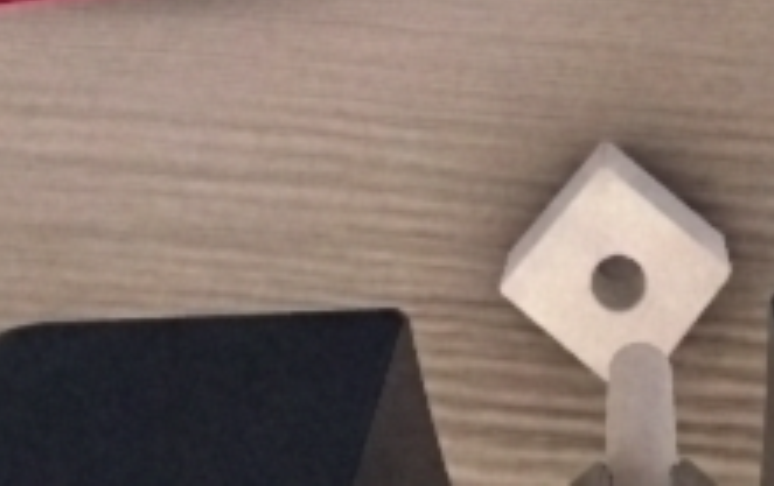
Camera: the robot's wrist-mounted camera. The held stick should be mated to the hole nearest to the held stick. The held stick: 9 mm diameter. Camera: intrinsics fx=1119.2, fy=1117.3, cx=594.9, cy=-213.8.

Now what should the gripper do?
Tilt the held stick's rear end 9 deg towards the camera, pivoting on its leading end. Move the held stick 3.3 mm left and 0.9 mm away from the camera. Then guide it straight in.
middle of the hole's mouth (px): (618, 284)
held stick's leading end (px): (639, 369)
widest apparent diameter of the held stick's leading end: 63 px
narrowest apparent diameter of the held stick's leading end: 58 px
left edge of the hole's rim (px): (591, 283)
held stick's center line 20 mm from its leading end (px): (642, 469)
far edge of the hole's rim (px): (618, 312)
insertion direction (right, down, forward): [0.03, 0.05, 1.00]
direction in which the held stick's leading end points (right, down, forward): [0.02, -0.11, 0.99]
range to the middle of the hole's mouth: 21.2 cm
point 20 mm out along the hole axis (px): (617, 335)
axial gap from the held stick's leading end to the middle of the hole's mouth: 32.9 mm
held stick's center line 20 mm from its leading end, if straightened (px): (641, 445)
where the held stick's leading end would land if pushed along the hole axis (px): (637, 279)
